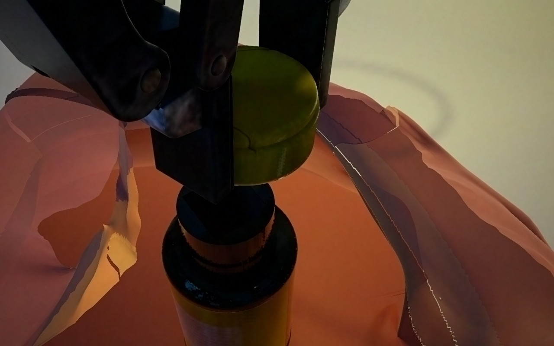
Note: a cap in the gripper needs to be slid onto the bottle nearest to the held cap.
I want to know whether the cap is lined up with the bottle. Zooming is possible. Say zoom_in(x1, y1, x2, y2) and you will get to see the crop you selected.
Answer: zoom_in(100, 30, 350, 280)
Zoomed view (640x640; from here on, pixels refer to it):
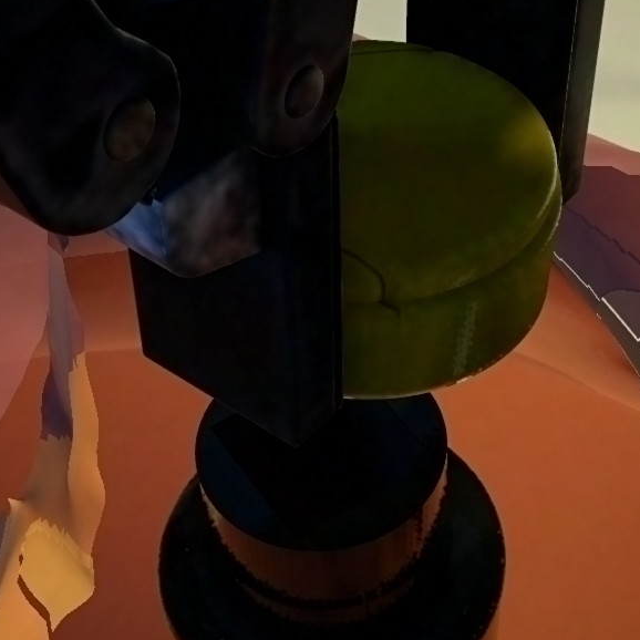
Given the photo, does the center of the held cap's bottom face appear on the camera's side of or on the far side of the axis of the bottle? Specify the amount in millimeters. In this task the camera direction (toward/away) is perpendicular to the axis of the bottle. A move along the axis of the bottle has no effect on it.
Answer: camera's side, 1 mm
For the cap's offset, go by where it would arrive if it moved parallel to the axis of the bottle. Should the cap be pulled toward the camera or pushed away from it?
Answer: pushed
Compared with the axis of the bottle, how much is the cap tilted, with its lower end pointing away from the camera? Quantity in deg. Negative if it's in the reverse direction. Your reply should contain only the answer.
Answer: -5.2
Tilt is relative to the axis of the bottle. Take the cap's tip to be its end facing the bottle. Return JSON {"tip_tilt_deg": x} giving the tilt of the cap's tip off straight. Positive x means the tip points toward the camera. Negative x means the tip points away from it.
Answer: {"tip_tilt_deg": 5.2}
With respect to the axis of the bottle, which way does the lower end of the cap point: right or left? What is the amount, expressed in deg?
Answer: left, 1.8°
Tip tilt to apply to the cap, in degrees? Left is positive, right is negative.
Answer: -1.8°
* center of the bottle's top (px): (321, 442)
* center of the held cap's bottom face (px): (369, 266)
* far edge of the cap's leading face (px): (358, 153)
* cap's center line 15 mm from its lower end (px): (368, 159)
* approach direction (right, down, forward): [-0.01, 0.62, 0.79]
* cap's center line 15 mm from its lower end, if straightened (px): (364, 168)
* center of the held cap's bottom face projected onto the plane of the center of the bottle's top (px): (377, 446)
